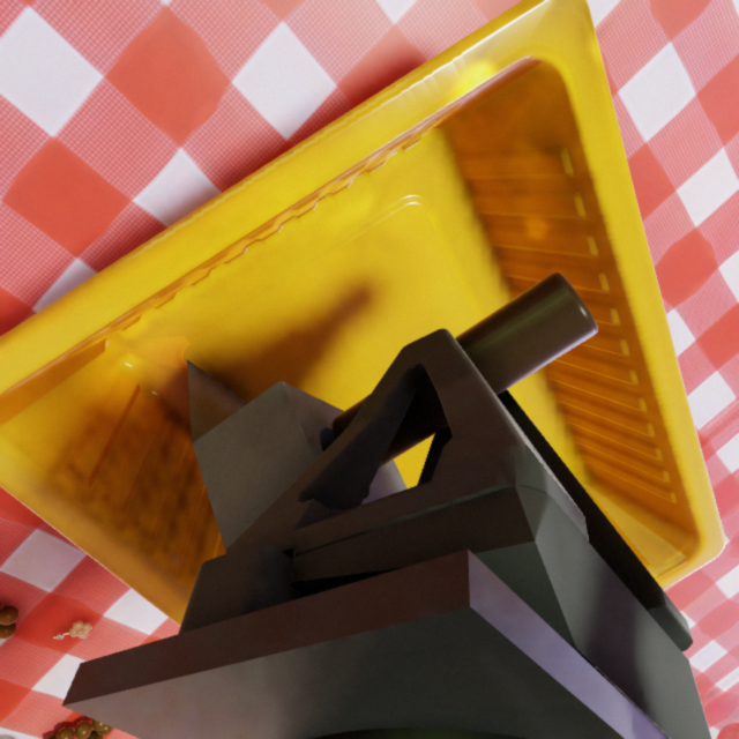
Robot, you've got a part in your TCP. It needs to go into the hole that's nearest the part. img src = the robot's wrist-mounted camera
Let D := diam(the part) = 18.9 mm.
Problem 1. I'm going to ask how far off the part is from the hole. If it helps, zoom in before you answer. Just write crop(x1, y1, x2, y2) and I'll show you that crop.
crop(260, 300, 570, 610)
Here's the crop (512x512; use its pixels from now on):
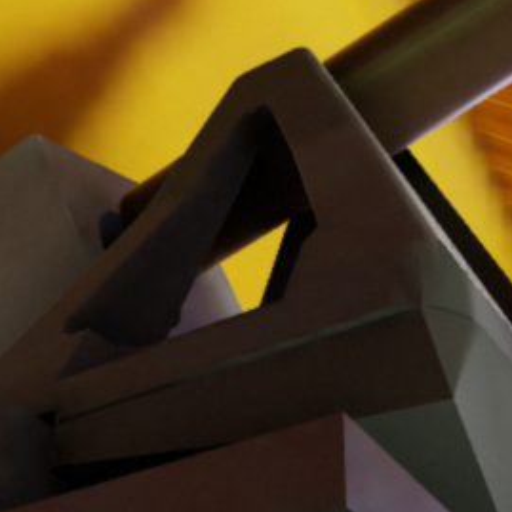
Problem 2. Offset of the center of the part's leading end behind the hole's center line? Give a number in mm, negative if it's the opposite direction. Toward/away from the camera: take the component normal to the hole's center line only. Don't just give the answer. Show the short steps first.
Leading end at (149, 242), hole at (141, 268)
Gap along the axis ≈ 3.2 mm
Pushed straight in, it lands at (135, 251)
Its miss has a component of 4.2 px away from the viewer
Scale that way ≈ 1.99 px/mm
Offset = 4.2 / 1.99 = 2.1 mm
Answer: +2.1
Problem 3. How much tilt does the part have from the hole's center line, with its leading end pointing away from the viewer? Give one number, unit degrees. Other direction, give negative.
+2
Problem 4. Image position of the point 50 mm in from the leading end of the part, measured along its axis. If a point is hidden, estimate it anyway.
(395, 84)
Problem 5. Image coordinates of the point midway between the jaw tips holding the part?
(314, 104)
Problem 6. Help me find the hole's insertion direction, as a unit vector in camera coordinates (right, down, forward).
[-0.80, 0.55, 0.23]
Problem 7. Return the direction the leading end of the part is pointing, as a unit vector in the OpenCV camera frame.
[-0.80, 0.54, 0.27]
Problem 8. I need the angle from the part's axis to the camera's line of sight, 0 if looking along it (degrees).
69°
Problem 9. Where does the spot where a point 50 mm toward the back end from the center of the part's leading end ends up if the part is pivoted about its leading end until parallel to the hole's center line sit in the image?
(393, 81)
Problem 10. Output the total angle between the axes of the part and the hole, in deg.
2°
